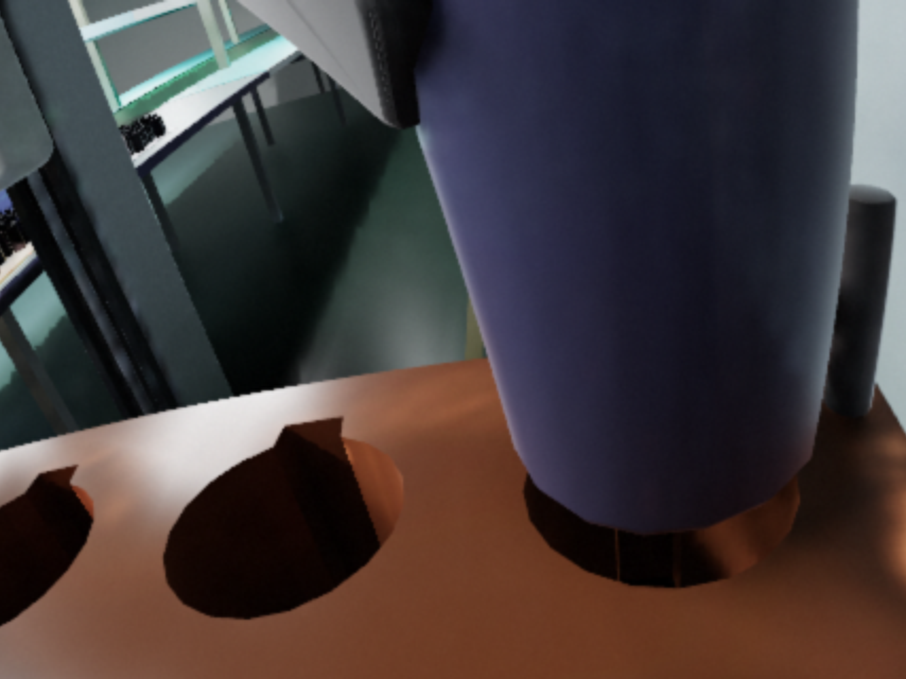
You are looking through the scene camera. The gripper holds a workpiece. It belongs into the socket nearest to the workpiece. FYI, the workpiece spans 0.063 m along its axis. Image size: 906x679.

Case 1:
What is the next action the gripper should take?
Tilt the workpiece's upper end 12 deg to the far side, pivoting on its bottom. Move the workpiece 0.7 mm left and 2.0 mm to the far side. Then slide it straight in.
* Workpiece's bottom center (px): x=664, y=420
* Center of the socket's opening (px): x=658, y=468
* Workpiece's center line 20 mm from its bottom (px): x=652, y=249
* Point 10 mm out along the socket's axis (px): x=656, y=388
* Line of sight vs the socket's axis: 51 deg
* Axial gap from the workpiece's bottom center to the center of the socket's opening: 7.6 mm
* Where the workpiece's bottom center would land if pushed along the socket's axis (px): x=665, y=480
